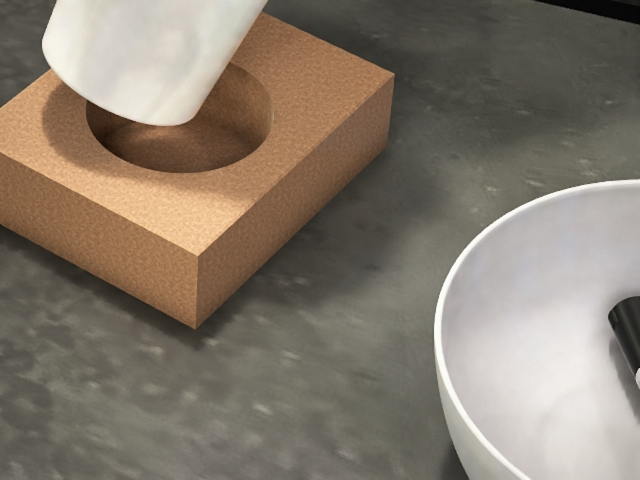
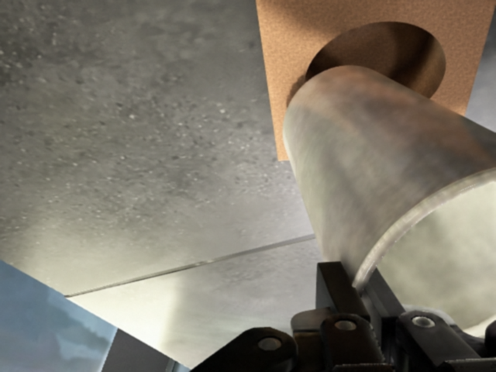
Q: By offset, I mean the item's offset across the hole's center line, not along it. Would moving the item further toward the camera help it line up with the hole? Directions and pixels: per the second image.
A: Yes
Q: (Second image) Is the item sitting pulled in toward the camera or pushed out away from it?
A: Pushed out away from the camera, 11.5 mm.
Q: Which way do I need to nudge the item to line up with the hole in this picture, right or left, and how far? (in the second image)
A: Right, 21.2 mm
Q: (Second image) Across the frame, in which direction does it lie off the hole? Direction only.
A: left
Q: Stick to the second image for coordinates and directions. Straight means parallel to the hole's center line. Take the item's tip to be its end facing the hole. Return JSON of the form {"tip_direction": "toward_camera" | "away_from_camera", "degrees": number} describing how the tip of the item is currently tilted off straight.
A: {"tip_direction": "away_from_camera", "degrees": 23}
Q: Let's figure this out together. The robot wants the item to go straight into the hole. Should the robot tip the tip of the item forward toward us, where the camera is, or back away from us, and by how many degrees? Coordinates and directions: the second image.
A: Forward toward us, 23 degrees.
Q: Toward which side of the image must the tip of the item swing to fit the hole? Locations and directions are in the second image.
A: Right
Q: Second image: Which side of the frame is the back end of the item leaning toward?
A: Right
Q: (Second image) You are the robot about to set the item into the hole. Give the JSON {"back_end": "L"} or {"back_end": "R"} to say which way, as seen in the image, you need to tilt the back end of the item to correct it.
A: {"back_end": "L"}
